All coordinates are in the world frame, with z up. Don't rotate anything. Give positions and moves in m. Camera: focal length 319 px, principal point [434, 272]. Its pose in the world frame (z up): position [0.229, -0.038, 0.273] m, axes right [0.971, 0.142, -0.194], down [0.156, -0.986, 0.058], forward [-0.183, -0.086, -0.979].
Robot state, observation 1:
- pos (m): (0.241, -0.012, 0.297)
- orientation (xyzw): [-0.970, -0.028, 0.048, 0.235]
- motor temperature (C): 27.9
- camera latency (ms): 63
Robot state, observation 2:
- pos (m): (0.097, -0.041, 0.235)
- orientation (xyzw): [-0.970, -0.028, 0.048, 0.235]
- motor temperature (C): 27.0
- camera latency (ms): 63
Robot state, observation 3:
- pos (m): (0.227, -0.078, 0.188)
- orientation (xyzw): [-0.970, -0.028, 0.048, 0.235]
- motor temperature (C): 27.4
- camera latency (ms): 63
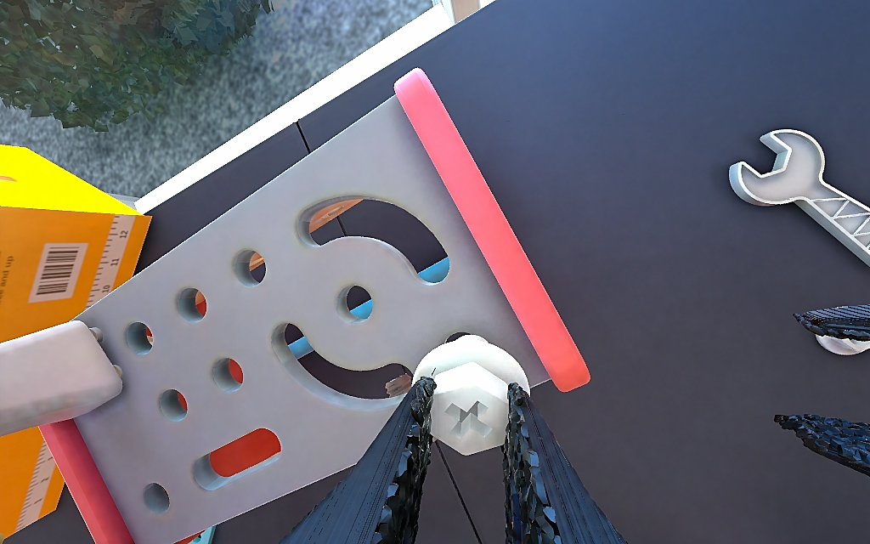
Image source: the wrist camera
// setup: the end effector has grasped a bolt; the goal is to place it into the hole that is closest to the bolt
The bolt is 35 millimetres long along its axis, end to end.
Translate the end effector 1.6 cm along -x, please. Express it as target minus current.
(-0.016, 0.000, 0.000)
